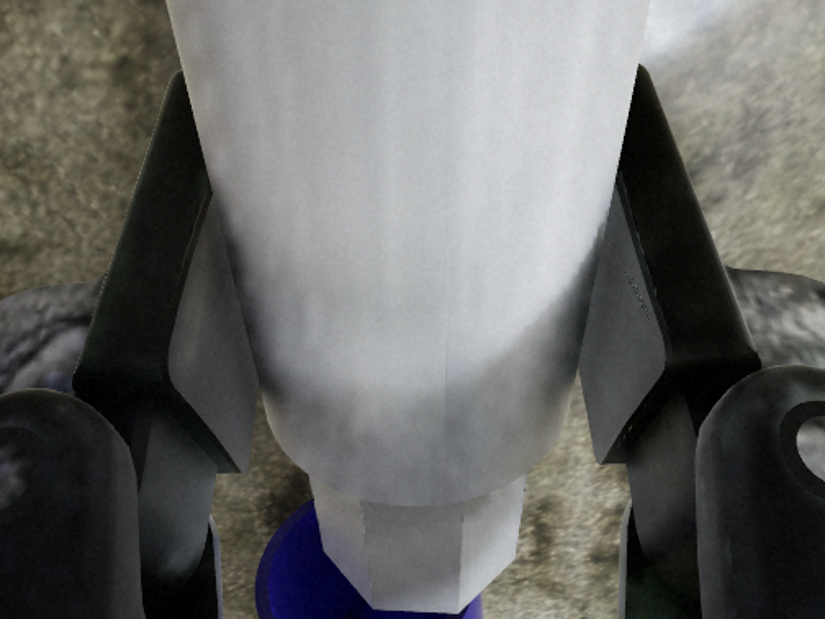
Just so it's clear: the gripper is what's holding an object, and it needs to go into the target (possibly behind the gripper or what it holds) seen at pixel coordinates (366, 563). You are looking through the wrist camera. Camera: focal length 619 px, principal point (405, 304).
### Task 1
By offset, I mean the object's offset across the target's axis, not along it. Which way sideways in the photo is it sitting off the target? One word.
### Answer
right
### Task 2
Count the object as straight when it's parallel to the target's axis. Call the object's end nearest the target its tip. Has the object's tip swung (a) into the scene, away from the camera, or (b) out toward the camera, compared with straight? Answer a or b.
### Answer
a
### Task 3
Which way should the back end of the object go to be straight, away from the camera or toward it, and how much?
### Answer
Away from the camera, 8 degrees.
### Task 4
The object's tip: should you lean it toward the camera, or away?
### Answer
toward
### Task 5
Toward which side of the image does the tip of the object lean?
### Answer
Left
